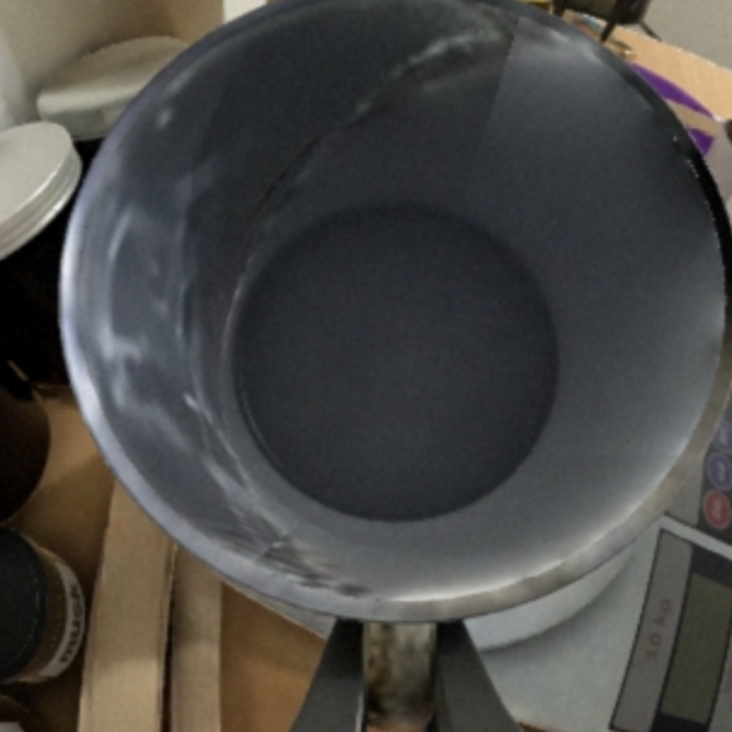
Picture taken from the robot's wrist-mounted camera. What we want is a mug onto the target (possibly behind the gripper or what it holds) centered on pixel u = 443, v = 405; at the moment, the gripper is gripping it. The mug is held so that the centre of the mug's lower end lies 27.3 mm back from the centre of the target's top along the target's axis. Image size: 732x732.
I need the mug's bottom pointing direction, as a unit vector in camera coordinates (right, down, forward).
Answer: [-0.01, 0.11, 0.99]
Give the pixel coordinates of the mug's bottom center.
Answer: (395, 356)
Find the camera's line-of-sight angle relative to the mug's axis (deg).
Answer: 11°
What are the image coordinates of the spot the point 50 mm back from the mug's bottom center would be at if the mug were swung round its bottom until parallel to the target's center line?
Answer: (406, 225)
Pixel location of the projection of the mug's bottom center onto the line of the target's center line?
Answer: (455, 360)
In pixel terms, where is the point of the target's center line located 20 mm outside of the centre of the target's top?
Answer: (451, 373)
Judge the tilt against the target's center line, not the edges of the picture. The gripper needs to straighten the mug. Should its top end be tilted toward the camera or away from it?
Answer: away
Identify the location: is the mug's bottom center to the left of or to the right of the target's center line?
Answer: left
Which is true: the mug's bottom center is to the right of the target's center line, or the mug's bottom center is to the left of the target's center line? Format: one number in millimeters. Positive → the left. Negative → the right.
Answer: 17
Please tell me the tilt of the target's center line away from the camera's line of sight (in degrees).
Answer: 29°
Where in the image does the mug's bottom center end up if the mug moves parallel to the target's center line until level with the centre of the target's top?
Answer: (391, 402)
